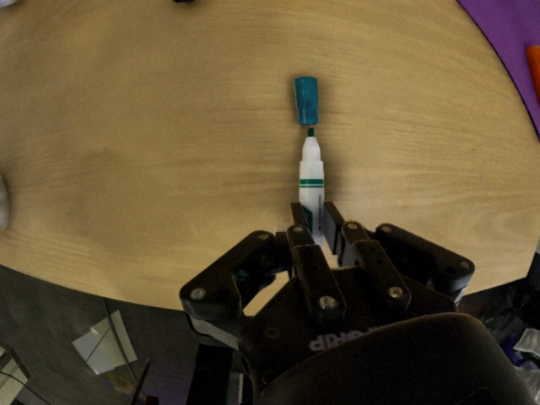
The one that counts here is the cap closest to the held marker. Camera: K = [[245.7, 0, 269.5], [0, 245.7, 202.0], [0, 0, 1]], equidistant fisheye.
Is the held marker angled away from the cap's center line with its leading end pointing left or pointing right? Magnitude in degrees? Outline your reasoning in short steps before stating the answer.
Leading end at (311, 127)
50 mm back along its center line: (312, 198)
If it were straight, that would be at (313, 196)
The difference has a component of 1.7 px left
At about 1.39 px/mm, that's 1.7 / 1.39 = 1.2 mm
Its back end leans asin(1.2 / 50) = 1° that way, so its leading end points right
Final answer: 1 degree right

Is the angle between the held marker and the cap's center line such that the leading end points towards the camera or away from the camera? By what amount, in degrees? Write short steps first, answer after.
If it were straight, the held marker would be seen about 86° from end-on
It's seen about 77° from end-on
Its back end leans 86 - 77 = 9° towards the camera, so its leading end points away from the camera
Final answer: 9 degrees away

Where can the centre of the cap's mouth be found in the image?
(308, 124)

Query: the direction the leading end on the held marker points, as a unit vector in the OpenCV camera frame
[-0.01, -1.00, -0.07]

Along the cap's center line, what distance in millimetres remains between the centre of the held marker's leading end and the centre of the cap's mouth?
2.2 mm

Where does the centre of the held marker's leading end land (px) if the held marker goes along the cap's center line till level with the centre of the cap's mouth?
(310, 124)
